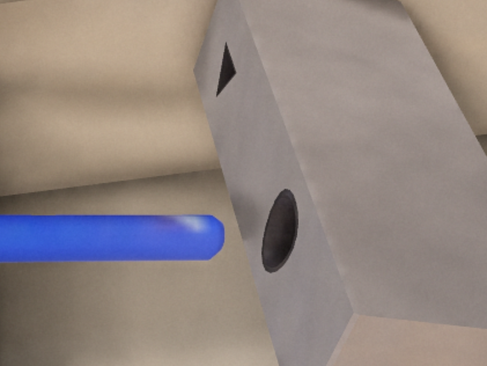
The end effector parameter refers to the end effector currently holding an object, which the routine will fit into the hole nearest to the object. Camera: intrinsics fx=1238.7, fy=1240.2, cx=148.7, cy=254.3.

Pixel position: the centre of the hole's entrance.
(279, 234)
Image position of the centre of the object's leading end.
(223, 238)
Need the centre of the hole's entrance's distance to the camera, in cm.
19.0 cm
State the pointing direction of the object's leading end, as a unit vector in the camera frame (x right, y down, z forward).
[0.97, -0.01, 0.23]
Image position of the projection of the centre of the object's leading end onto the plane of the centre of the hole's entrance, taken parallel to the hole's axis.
(287, 246)
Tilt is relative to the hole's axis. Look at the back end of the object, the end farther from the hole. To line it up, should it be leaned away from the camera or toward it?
Toward it
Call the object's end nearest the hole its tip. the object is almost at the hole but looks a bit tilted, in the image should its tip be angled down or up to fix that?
its tip should be angled down.
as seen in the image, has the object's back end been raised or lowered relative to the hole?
it's been lowered.
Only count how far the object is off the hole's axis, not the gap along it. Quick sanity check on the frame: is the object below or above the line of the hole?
Below
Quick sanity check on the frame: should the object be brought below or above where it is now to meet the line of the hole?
Above
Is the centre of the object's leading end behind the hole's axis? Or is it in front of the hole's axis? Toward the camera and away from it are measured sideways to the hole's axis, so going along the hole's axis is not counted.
in front
